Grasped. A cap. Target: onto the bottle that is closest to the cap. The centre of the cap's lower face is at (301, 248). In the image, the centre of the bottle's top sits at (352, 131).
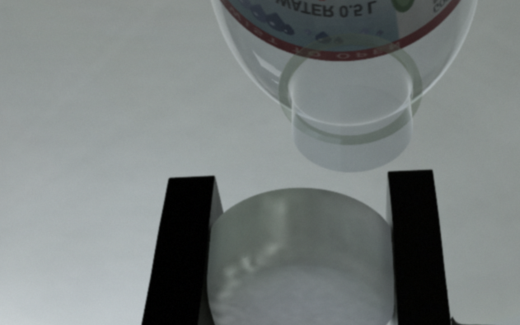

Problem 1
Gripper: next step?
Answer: Shift the cap 8.8 mm to the right and 6.7 mm away from the viewer. Then push it straight on.
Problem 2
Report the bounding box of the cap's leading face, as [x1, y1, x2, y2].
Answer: [206, 185, 394, 301]
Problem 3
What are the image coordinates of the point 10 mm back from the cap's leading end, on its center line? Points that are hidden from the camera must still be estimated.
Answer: (301, 303)
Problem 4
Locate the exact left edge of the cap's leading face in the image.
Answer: (207, 250)
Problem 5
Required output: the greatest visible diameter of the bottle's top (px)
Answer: 122 px
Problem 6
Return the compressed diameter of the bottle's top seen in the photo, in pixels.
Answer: 87 px
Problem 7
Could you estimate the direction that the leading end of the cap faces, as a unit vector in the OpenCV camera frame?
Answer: [-0.04, -0.76, 0.65]
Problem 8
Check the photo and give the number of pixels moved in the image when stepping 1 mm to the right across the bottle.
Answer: 5.4
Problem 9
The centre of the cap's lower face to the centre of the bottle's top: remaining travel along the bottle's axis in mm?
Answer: 32.0 mm
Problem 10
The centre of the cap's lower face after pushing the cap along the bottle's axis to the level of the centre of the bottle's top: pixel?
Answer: (303, 104)
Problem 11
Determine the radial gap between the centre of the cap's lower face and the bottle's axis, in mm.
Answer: 11.0 mm
